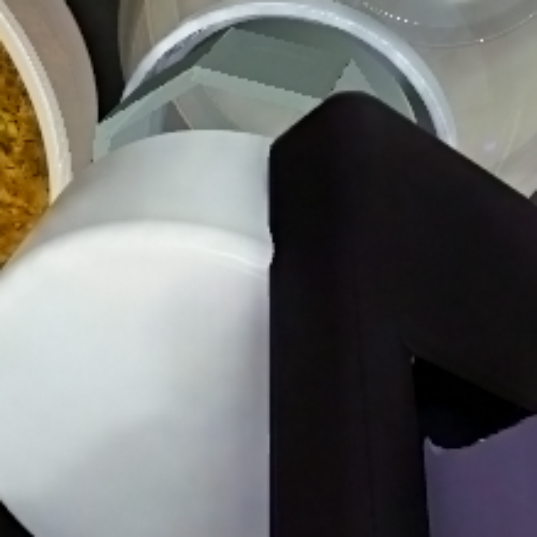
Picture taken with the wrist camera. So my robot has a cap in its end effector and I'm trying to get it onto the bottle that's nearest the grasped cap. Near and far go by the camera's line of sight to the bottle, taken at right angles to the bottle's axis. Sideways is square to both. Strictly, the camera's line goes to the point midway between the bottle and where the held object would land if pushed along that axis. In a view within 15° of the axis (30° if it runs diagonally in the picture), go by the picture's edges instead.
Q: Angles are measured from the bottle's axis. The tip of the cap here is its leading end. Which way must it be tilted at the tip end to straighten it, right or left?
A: right
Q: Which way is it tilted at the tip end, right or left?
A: left
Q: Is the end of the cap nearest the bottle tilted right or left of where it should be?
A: left
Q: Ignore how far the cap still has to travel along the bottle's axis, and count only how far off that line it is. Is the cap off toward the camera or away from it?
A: away
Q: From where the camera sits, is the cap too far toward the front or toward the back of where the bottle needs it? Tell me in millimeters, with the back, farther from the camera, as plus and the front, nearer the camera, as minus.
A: +1.4 mm
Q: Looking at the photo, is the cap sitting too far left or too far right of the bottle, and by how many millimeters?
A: Too far right, 4.3 mm
